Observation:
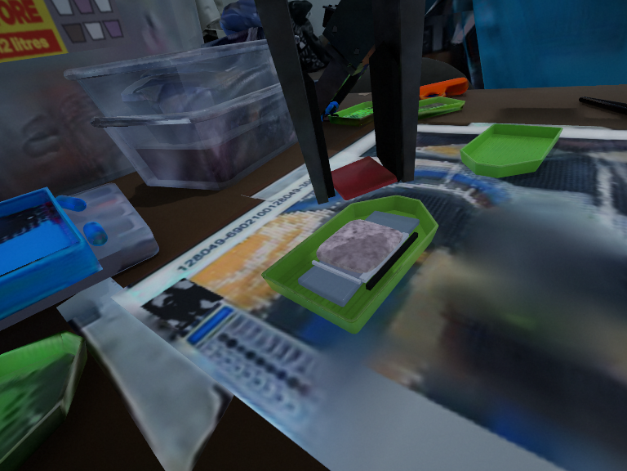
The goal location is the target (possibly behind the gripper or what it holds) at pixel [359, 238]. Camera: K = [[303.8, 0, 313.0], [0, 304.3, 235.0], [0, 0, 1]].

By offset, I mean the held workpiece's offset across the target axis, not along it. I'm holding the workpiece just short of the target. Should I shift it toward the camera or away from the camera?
I should shift it away from the camera.
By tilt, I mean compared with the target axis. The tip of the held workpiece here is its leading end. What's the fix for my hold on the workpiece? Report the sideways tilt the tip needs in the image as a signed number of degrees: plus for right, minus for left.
-3°
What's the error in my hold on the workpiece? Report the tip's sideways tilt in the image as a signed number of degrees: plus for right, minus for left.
3°
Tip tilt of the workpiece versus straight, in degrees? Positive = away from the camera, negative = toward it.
+5°
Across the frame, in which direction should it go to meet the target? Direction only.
left
